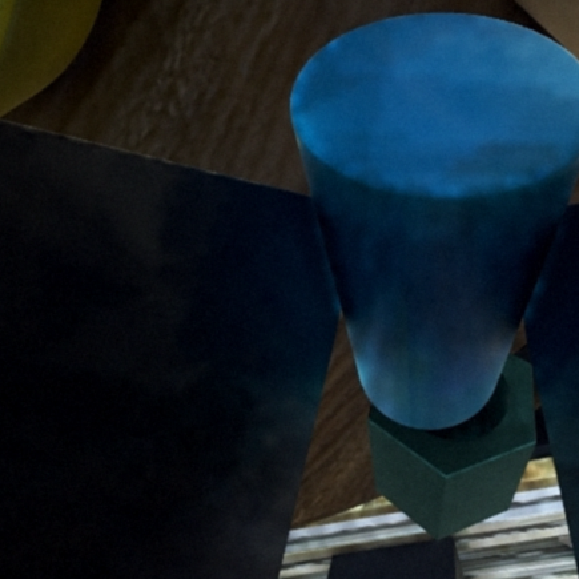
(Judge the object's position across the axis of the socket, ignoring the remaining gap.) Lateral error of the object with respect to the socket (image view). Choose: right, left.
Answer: Left

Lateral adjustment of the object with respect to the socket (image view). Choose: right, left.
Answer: Right

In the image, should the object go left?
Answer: No

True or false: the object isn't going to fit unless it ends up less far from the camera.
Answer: False

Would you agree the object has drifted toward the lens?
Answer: Yes

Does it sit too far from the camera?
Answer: No.

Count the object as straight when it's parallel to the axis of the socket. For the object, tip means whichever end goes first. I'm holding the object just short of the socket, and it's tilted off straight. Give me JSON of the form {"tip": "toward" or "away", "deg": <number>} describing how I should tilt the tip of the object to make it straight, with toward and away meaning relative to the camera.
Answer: {"tip": "toward", "deg": 13}

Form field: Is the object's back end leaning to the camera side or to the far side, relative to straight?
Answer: The back end leans 13° to the camera side.
